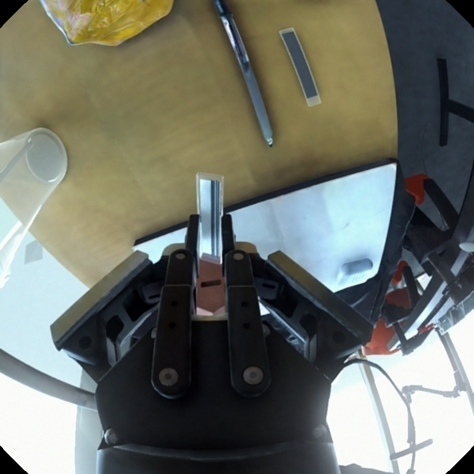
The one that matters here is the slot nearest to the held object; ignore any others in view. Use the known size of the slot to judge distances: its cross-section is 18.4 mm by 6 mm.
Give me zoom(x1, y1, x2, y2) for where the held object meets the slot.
zoom(120, 200, 260, 340)
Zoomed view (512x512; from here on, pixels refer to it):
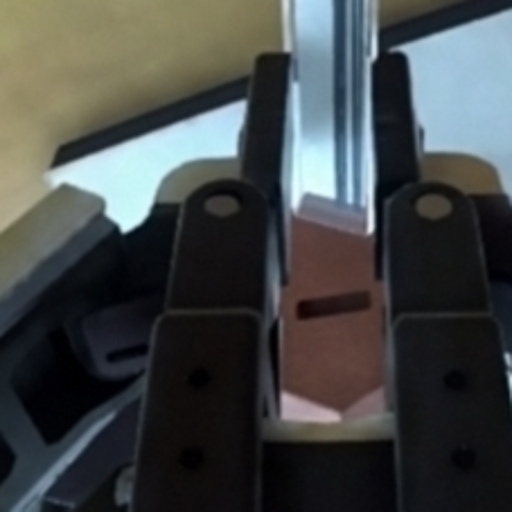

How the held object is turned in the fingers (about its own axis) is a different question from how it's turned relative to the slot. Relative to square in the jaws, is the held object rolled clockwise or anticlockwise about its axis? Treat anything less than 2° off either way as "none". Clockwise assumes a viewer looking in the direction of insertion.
Clockwise

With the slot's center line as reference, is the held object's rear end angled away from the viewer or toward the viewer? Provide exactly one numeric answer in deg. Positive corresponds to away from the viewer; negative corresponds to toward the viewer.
1

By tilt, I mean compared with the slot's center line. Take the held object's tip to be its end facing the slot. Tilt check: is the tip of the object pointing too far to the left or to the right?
left

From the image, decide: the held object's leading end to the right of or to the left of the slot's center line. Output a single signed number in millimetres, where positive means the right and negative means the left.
6

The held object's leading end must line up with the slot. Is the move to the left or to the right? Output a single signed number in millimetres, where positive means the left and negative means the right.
6

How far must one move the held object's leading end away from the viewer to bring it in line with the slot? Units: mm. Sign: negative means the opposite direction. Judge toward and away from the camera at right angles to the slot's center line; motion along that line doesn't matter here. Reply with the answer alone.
6

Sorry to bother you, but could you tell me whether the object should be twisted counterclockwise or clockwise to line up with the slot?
Counterclockwise
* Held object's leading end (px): [333, 221]
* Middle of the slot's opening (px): [333, 305]
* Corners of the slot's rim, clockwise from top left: [296, 301], [370, 289], [371, 309], [296, 321]
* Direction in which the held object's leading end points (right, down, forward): [-0.06, 0.80, 0.60]
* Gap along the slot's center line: 33 mm
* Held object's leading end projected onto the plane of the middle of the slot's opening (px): [365, 314]
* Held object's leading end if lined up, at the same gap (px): [297, 212]
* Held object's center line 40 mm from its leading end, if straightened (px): [283, 66]
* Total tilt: 12°
